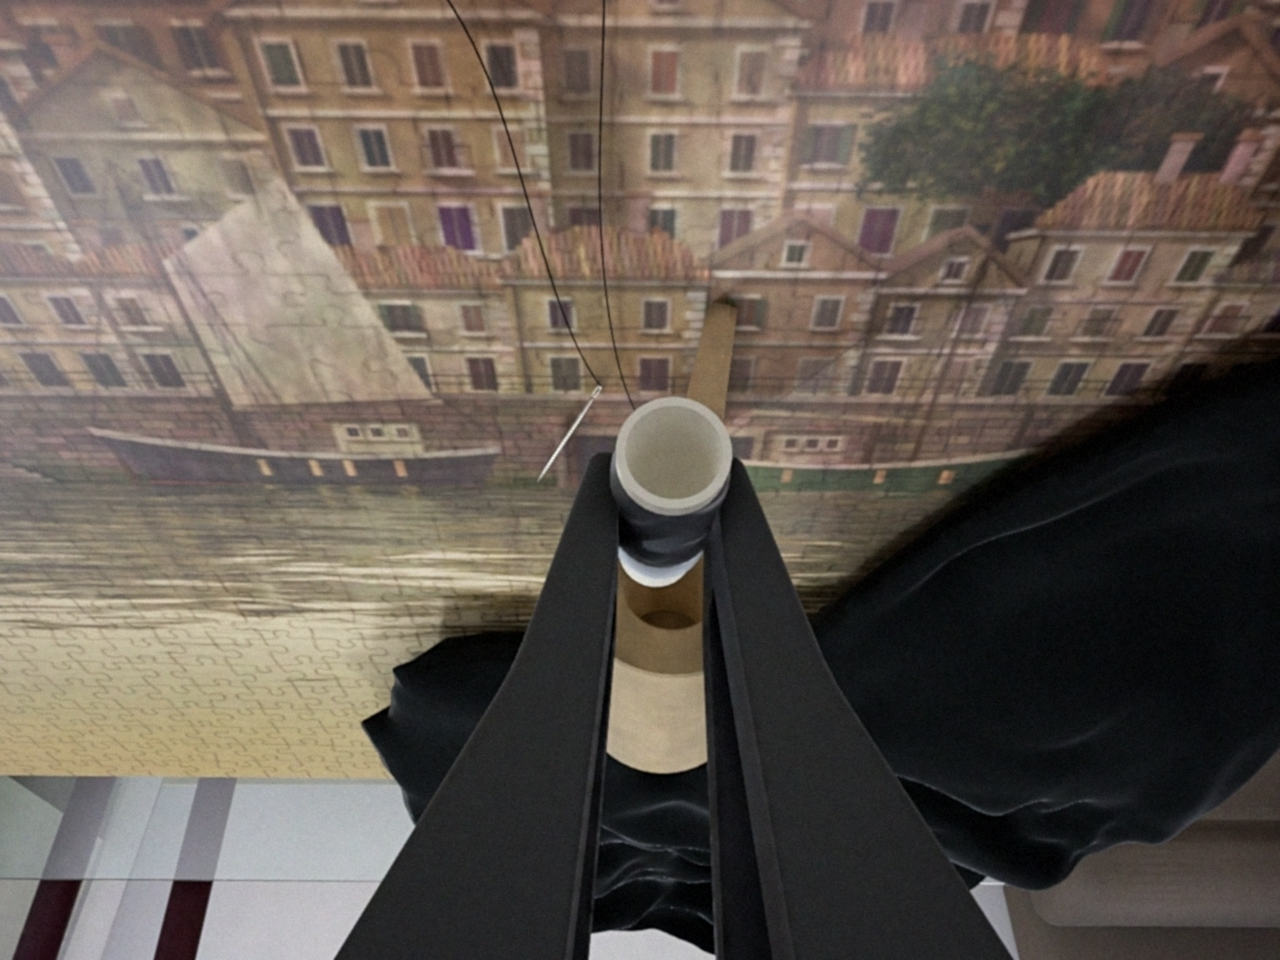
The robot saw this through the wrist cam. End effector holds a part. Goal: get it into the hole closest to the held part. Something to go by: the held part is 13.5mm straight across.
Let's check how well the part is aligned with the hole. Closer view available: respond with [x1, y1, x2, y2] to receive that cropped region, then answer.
[420, 280, 980, 840]
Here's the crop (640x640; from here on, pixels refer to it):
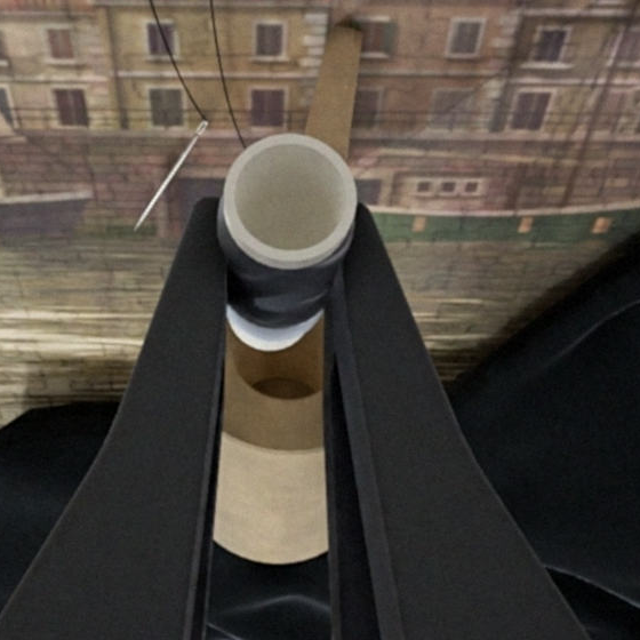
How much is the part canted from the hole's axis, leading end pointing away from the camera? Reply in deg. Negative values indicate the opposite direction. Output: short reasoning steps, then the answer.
If it were straight, the part would be seen about 35° from end-on
It's seen about 11° from end-on
Its rear end leans 35 - 11 = 24° towards the camera, so its leading end points away from the camera
Answer: 24
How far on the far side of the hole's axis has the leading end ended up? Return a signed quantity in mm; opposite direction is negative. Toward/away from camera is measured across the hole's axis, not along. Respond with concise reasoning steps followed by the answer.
Leading end at (269, 307), hole at (286, 351)
Gap along the axis ≈ 9.3 mm
Pushed straight in, it lands at (267, 344)
Its miss has a component of 5.1 px away from the camera
Scale that way ≈ 5.93 px/mm
Offset = 5.1 / 5.93 = 0.9 mm
Answer: 0.9
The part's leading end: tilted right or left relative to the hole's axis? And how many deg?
Left, 2°
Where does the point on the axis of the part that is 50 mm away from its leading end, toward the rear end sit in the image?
(289, 203)
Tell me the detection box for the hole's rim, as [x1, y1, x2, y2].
[231, 306, 341, 399]
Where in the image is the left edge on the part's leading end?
(227, 304)
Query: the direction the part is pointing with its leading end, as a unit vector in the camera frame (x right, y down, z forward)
[-0.02, 0.26, 0.97]
